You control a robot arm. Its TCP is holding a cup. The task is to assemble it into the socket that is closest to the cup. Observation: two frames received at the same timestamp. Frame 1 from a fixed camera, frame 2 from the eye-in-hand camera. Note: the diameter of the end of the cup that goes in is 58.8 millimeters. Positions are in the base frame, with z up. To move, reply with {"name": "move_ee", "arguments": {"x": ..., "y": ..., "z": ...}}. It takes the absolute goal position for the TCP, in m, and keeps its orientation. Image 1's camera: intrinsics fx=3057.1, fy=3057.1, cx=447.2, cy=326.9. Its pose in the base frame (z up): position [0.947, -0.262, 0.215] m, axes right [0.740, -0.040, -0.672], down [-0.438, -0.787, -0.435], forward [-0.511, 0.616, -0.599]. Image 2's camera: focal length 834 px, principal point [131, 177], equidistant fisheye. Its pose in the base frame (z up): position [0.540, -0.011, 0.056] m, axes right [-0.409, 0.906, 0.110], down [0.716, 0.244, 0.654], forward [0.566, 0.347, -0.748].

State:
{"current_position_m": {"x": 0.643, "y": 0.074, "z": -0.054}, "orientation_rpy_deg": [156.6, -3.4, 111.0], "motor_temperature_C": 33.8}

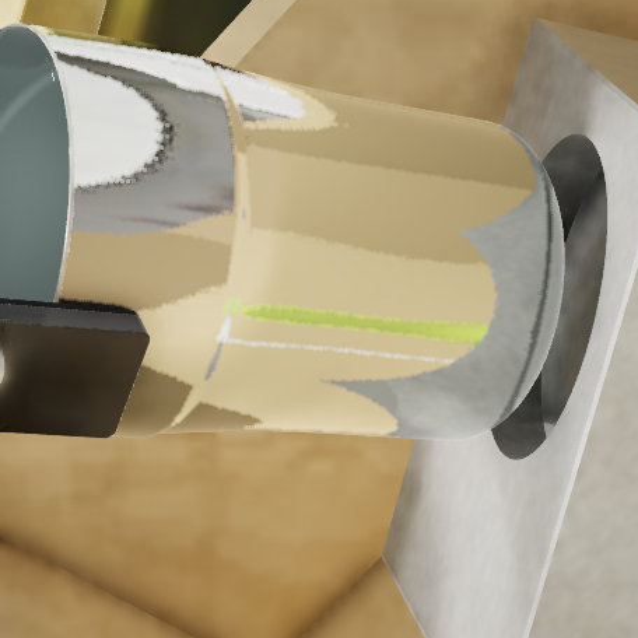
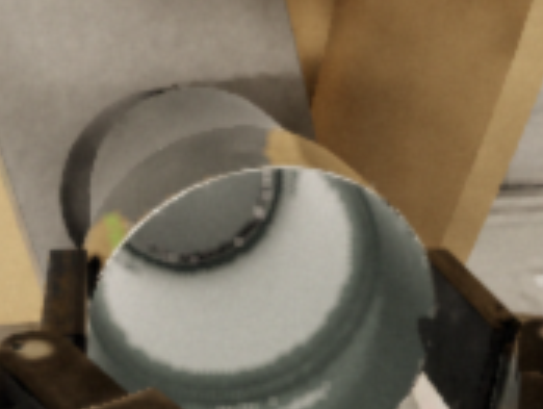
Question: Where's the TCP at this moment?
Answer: {"x": 0.643, "y": 0.074, "z": -0.054}
